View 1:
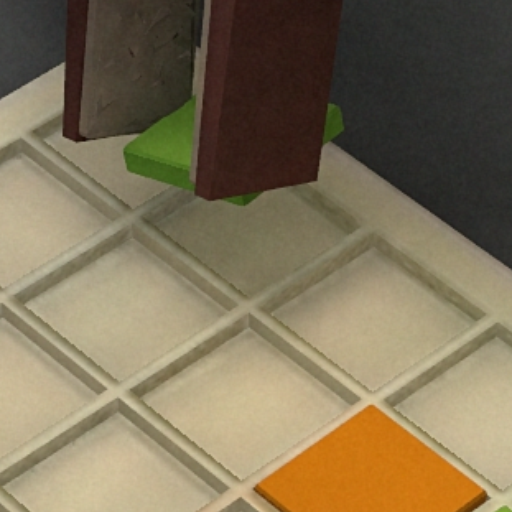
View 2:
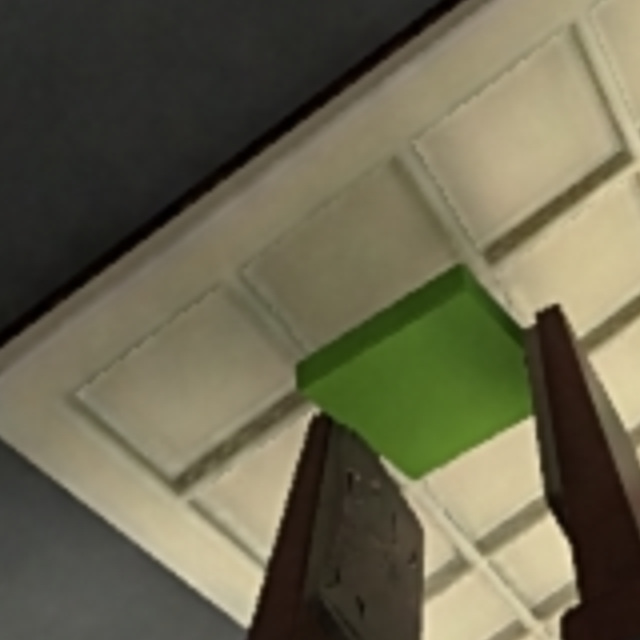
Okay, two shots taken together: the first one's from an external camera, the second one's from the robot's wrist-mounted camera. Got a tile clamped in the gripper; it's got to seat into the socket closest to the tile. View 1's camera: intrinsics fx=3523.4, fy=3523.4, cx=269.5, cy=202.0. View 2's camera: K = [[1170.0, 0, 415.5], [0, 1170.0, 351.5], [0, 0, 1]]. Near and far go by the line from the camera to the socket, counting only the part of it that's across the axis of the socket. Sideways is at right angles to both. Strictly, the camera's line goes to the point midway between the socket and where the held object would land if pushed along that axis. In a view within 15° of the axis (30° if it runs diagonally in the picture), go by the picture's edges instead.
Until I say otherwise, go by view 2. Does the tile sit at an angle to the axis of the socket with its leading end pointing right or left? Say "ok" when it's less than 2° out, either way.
right

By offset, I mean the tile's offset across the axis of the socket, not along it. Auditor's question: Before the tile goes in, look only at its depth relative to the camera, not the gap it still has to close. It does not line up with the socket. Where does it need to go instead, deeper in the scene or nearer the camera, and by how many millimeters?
Nearer the camera, 4.3 mm

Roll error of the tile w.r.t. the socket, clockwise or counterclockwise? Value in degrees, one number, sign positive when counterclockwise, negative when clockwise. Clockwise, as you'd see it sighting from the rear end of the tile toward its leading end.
9

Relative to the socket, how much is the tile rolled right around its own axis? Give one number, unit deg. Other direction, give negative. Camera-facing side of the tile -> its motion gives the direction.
-9
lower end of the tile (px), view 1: [235, 149]
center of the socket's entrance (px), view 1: [253, 220]
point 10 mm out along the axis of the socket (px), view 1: [253, 177]
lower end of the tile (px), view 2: [432, 368]
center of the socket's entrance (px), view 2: [363, 273]
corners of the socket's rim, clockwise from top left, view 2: [235, 269], [398, 152], [478, 277], [331, 381]
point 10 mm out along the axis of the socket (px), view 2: [389, 312]
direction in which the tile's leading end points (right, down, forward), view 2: [-0.14, -0.70, 0.70]
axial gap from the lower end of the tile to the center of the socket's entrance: 19.3 mm
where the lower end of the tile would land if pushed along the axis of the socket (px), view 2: [379, 290]
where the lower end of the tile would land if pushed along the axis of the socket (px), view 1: [235, 233]
